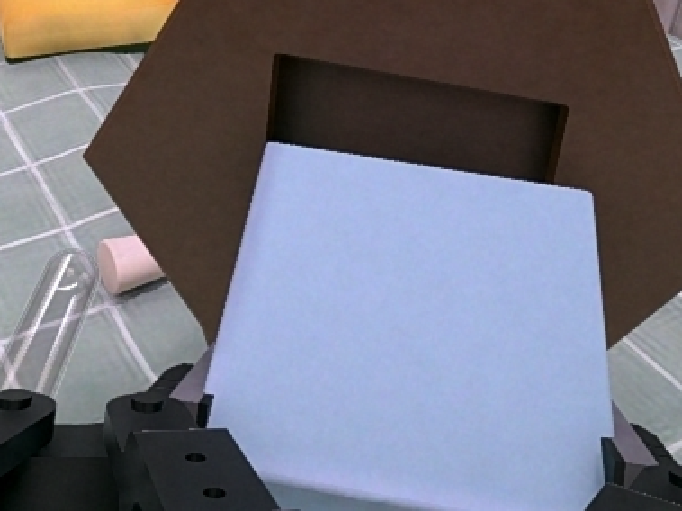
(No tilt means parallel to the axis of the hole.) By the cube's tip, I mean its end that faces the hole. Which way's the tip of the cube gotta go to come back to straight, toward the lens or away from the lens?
Away
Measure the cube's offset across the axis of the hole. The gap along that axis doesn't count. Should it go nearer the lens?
Yes
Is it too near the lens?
No
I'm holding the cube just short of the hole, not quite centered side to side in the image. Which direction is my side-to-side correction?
Leftward.
